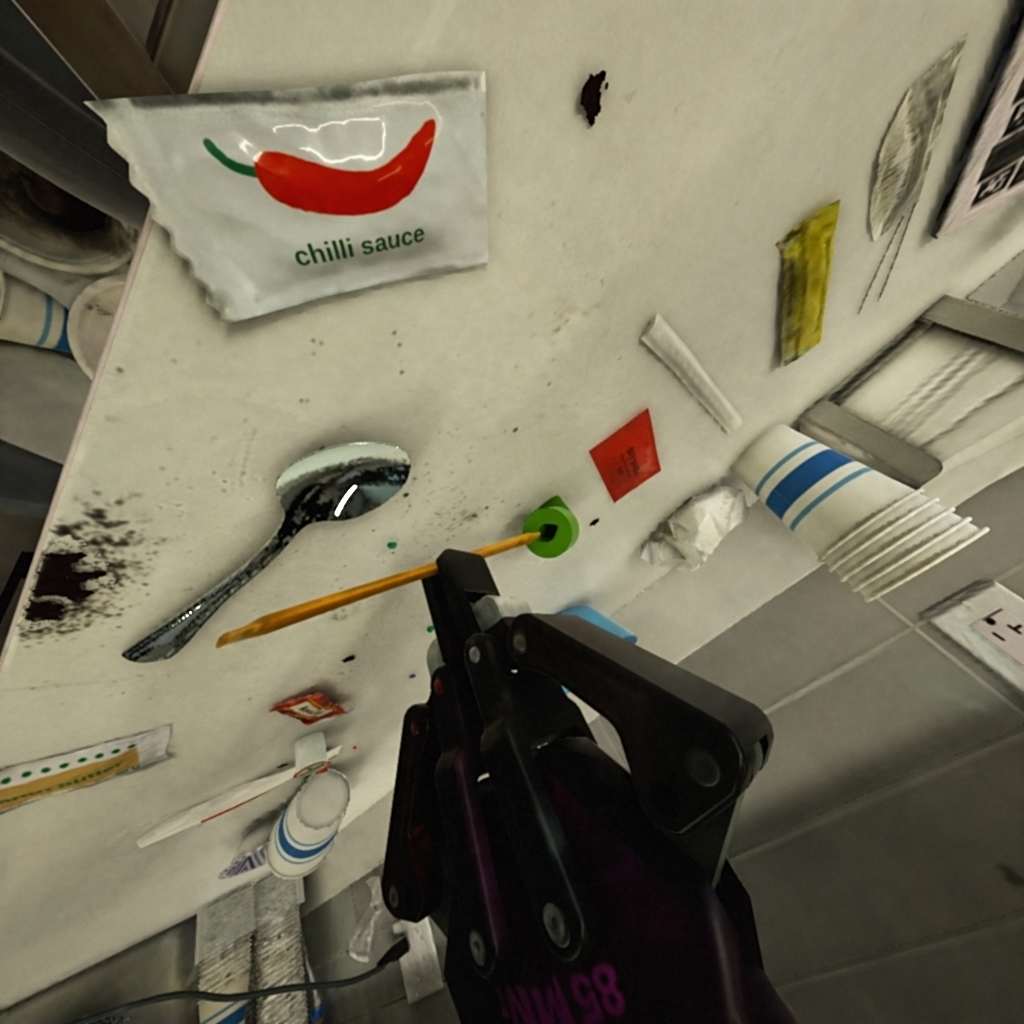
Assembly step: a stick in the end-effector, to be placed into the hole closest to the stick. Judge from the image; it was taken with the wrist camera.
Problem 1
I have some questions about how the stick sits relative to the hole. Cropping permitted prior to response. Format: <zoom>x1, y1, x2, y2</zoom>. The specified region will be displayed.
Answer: <zoom>500, 480, 600, 580</zoom>
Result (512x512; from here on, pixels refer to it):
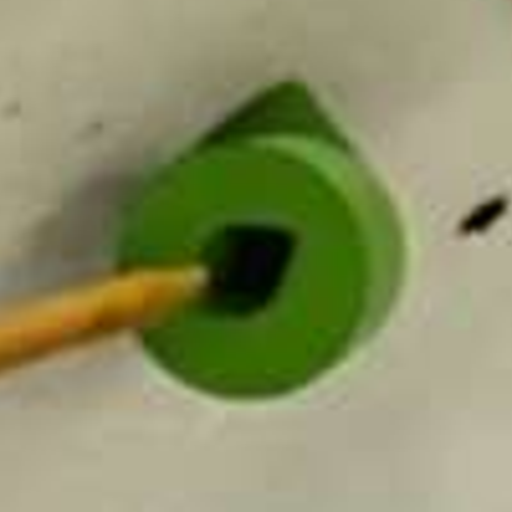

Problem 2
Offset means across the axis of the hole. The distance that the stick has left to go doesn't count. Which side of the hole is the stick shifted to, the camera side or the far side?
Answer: The far side, 5 mm.

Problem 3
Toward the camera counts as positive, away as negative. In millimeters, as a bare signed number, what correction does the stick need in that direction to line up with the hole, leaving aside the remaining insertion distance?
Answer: 5

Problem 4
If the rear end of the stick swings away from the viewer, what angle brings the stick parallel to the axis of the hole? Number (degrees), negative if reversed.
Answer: -9.7

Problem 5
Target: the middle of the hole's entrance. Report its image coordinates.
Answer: [238, 271]

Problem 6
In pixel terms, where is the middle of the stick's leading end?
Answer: [177, 287]

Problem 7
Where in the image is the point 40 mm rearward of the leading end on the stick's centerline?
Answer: [9, 342]

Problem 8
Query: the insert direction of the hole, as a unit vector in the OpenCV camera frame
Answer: [0.34, -0.03, 0.94]

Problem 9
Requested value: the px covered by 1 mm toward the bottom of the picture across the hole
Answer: 8.0

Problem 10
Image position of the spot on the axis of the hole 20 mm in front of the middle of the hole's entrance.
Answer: [196, 286]

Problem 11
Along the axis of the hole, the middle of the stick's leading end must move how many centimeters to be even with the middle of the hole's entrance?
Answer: 1.1 cm

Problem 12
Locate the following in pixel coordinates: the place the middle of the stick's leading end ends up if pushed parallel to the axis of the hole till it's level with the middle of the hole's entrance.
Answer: [200, 279]

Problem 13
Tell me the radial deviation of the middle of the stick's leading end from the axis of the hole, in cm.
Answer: 0.5 cm
